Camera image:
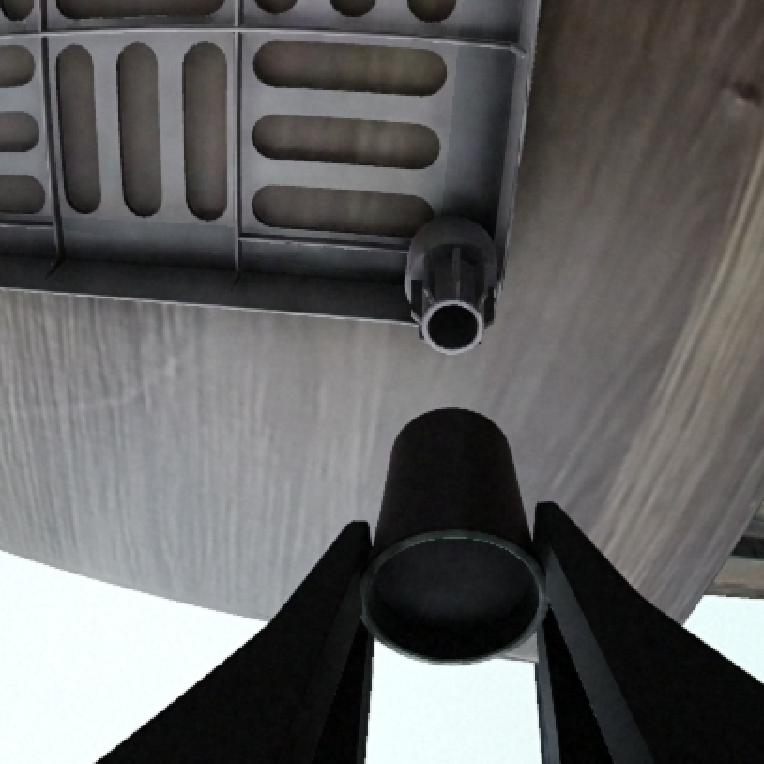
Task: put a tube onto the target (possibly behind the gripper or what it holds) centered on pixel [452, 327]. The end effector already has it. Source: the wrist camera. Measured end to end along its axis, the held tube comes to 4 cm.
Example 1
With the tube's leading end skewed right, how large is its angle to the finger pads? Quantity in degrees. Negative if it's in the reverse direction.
0
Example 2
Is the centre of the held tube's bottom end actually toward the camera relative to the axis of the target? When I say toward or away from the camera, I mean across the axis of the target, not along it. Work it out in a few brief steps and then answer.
Leading end at (450, 456), target at (452, 327)
Gap along the axis ≈ 35.7 mm
Pushed straight on, it lands at (450, 359)
Its miss has a component of 32.1 px away from the camera
Scale that way ≈ 3.81 px/mm
Offset = 32.1 / 3.81 = 8.4 mm
Answer: No
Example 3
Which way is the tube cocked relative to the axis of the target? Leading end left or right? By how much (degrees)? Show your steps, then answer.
Leading end at (450, 456)
30 mm back along its center line: (452, 560)
If it were straight, that would be at (451, 574)
The difference has a component of 1.3 px right
At about 6.46 px/mm, that's 1.3 / 6.46 = 0.2 mm
Its rear end leans asin(0.2 / 30) = 0° that way
Answer: 0°
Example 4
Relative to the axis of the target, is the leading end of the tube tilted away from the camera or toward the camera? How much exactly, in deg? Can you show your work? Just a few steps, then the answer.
Leading end at (450, 456)
30 mm back along its center line: (452, 560)
If it were straight, that would be at (451, 574)
The difference has a component of 14.0 px toward the camera
At about 4.27 px/mm, that's 14.0 / 4.27 = 3.3 mm
Its rear end leans asin(3.3 / 30) = 6° that way, so its leading end points away from the camera
Answer: Away, 6°
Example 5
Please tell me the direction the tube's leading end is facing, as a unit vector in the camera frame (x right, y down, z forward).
[0.02, -0.38, 0.92]
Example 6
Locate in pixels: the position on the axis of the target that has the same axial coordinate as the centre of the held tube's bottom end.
(454, 420)
